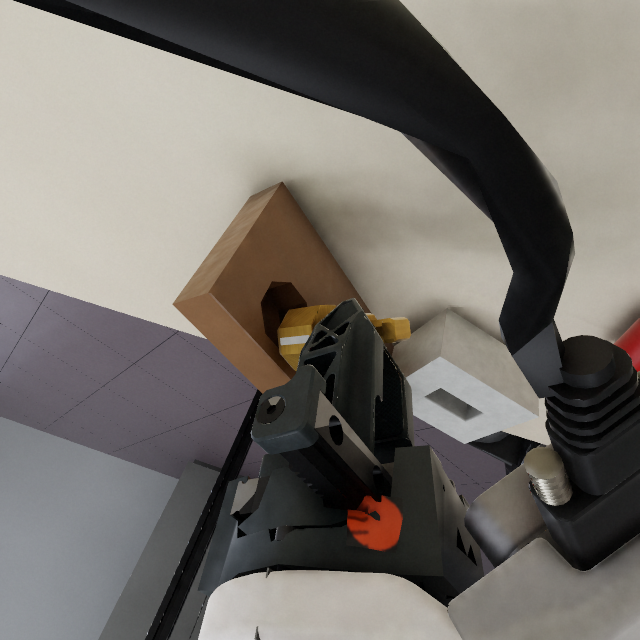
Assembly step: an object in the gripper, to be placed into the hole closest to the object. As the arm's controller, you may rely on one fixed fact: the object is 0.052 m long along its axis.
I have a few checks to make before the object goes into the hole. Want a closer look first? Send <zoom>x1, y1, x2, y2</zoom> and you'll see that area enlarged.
<zoom>200, 230, 410, 440</zoom>
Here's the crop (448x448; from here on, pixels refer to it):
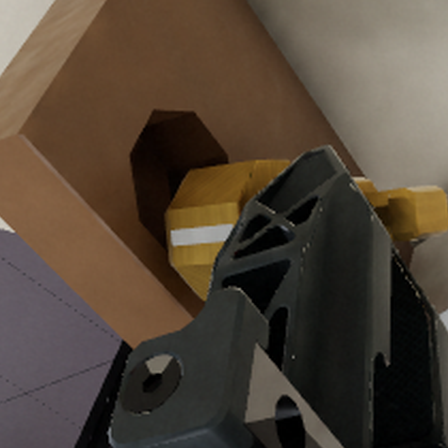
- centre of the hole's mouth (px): (186, 185)
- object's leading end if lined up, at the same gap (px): (194, 183)
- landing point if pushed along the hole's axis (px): (194, 236)
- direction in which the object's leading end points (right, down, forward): [-0.81, 0.10, 0.58]
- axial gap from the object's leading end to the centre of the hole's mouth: 2.1 mm
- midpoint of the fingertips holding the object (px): (342, 186)
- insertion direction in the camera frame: [-0.80, 0.17, 0.57]
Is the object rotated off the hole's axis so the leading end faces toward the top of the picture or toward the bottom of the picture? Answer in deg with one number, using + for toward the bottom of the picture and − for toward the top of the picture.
-4
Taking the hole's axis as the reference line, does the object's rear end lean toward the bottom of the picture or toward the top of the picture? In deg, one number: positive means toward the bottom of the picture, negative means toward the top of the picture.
4
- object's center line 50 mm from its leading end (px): (425, 212)
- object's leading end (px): (202, 234)
